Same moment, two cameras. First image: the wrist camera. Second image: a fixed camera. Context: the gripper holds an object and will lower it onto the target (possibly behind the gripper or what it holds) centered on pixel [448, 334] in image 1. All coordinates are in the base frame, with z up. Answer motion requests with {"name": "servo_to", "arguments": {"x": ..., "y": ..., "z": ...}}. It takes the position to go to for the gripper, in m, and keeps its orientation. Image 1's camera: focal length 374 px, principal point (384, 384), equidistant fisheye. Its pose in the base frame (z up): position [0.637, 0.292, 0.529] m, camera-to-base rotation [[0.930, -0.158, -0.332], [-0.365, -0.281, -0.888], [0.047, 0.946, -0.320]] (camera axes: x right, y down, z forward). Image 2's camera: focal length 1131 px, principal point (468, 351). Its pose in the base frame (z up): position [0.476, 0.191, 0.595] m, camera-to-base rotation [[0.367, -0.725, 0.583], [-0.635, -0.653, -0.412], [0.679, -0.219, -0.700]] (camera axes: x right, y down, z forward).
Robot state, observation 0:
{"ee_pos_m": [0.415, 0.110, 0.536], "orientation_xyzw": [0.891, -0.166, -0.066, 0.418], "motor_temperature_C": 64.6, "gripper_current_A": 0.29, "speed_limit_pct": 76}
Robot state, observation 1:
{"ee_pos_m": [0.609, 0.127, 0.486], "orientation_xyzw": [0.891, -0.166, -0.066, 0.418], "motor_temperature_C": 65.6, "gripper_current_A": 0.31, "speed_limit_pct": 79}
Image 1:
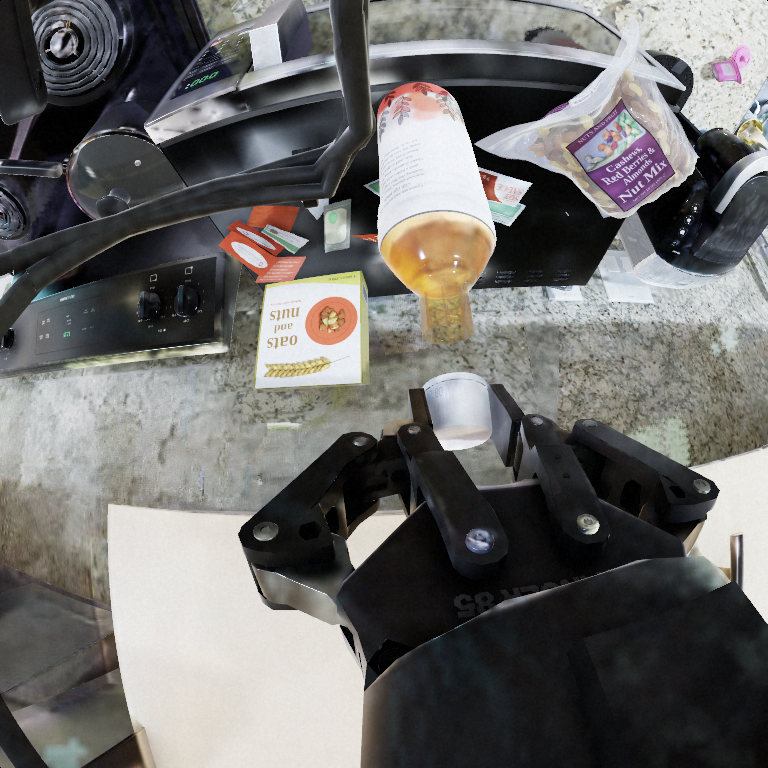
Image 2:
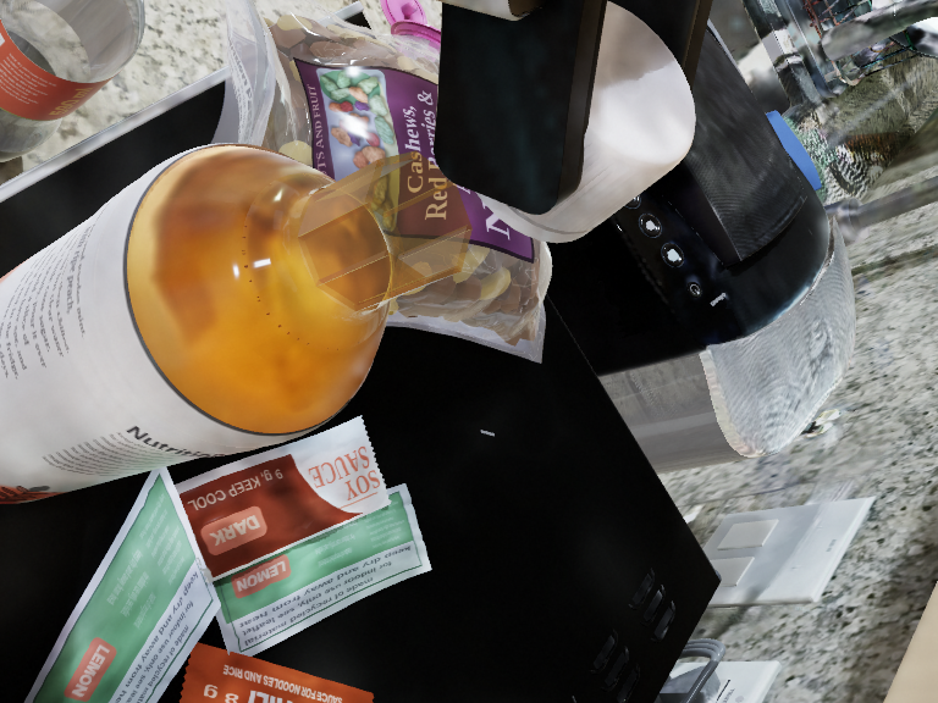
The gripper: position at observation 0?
[0.415, 0.110, 0.536]
